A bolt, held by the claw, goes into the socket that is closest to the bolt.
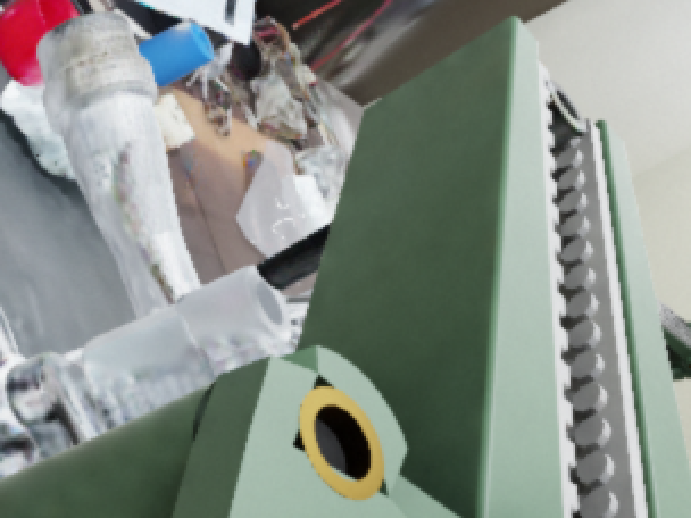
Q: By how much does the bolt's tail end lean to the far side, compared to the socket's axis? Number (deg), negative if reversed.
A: -15
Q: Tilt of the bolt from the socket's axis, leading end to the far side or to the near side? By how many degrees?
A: 15 deg to the far side
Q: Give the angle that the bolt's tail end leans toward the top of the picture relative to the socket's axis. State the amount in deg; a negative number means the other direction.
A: 3
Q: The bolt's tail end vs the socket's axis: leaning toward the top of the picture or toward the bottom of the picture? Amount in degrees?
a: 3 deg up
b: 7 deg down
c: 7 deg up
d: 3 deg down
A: a
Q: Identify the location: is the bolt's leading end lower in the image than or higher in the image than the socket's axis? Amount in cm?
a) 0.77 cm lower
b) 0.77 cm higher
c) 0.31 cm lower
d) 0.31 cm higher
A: d
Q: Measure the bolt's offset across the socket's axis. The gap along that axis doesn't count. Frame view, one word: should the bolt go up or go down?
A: down
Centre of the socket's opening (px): x=270, y=302
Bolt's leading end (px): x=268, y=278
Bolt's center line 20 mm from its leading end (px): x=380, y=215
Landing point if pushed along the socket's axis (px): x=261, y=281
